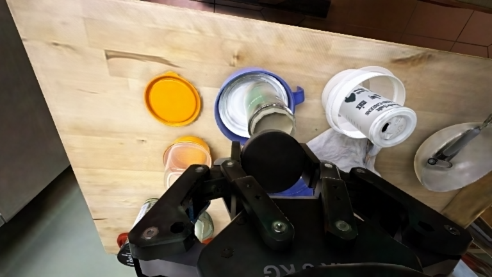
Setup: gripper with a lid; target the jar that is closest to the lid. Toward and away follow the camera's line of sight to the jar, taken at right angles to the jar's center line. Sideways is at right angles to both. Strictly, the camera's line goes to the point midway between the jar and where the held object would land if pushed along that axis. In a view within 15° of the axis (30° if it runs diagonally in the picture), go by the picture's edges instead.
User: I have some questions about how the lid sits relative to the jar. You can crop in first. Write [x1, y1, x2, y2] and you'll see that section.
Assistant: [200, 90, 320, 210]
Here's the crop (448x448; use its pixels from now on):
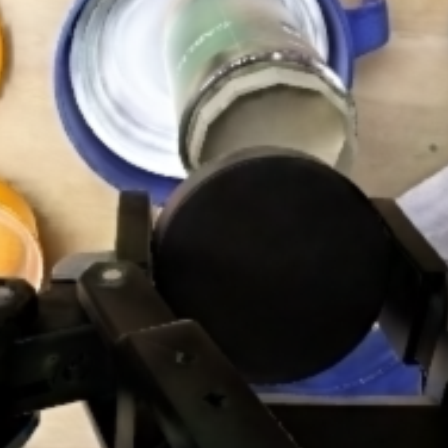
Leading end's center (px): (262, 257)
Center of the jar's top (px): (275, 155)
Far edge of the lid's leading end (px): (302, 352)
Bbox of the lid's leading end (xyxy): [149, 145, 372, 362]
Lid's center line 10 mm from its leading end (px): (271, 271)
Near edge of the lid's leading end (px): (219, 155)
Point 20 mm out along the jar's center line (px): (293, 195)
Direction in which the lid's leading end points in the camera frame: [-0.06, -0.19, 0.98]
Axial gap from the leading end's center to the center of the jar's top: 0.036 m
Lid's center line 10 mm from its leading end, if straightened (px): (271, 285)
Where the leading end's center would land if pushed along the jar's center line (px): (236, 174)
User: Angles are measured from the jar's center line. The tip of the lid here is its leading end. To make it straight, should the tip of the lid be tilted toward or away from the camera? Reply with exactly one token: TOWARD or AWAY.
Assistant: TOWARD
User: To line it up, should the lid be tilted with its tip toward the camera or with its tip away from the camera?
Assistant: Tilt it 19° with its tip toward the camera.
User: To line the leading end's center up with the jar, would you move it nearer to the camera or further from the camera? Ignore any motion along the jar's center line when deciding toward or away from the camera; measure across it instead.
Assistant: Nearer
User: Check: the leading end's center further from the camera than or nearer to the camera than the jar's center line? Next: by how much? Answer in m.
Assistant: Further, 0.001 m
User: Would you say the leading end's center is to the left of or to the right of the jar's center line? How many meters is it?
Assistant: Left, 0.011 m
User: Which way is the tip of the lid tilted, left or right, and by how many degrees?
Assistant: Left, 6 degrees
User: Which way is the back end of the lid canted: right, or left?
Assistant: It's canted right.
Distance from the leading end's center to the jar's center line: 0.012 m
